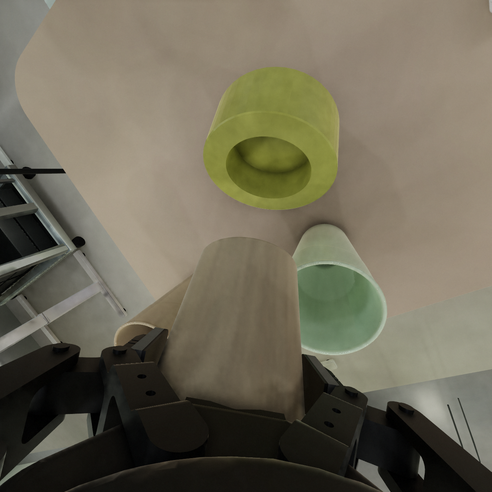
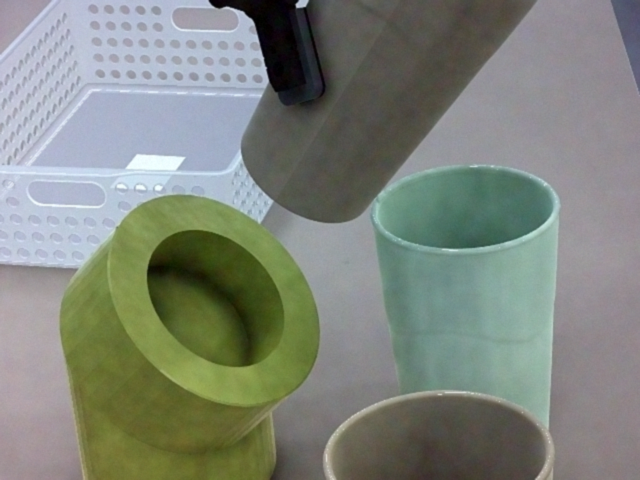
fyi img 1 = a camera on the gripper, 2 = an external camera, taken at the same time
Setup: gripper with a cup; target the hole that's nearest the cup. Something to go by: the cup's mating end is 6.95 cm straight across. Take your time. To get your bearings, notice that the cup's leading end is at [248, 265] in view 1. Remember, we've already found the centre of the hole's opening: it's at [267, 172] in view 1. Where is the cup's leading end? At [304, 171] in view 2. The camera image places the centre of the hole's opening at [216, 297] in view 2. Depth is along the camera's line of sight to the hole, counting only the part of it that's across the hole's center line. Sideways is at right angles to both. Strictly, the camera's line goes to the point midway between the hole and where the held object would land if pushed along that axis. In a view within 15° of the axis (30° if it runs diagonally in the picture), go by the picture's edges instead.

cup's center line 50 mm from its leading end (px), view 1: [235, 340]
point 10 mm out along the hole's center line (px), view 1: [265, 180]
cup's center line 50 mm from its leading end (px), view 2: [354, 93]
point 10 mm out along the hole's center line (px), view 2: [227, 287]
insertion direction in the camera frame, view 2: [-0.52, 0.51, 0.69]
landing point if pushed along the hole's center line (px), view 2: [202, 275]
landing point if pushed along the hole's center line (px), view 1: [268, 161]

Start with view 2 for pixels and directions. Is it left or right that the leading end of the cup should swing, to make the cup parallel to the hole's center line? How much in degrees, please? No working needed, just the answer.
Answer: left, 9°

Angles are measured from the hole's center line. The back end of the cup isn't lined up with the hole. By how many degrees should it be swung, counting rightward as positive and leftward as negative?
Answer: +9°

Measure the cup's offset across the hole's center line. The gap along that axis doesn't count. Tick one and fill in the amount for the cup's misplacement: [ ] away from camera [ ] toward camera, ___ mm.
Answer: Away from camera, 4 mm

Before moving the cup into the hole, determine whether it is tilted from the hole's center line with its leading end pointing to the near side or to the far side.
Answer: near side

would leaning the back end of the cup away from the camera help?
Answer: no

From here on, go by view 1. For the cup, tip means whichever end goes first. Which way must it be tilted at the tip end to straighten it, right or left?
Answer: right

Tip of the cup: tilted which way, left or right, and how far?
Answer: 2° to the left

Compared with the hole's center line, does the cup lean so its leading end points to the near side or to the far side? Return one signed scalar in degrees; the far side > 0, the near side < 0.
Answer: 10

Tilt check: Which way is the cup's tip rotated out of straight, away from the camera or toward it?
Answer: The tip is rotated 10° away from the camera.
